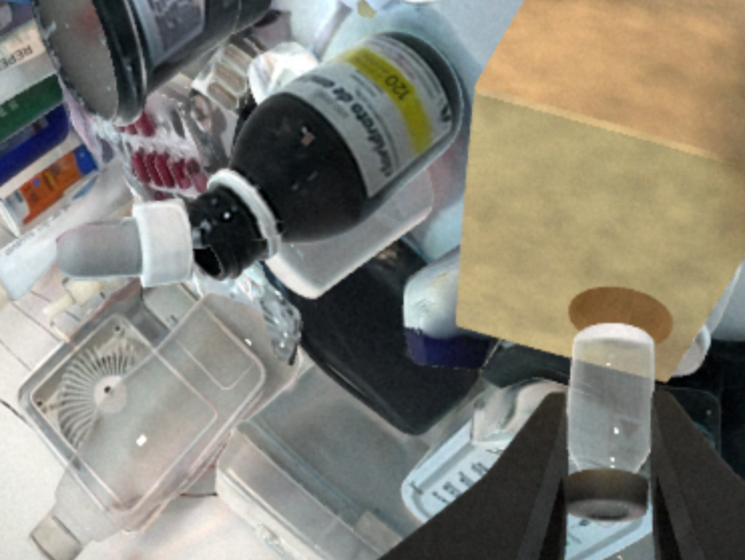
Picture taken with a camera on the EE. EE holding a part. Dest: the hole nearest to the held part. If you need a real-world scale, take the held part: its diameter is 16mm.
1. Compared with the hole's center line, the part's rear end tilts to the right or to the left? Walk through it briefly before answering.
Leading end at (614, 345)
30 mm back along its center line: (606, 488)
If it were straight, that would be at (586, 486)
The difference has a component of 20.6 px to the right
At about 5.79 px/mm, that's 20.6 / 5.79 = 3.6 mm
Its rear end leans asin(3.6 / 30) = 7° that way, so its leading end points to the left
=> Right
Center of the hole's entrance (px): (620, 319)
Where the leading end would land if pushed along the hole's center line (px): (619, 319)
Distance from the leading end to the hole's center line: 0.3 mm
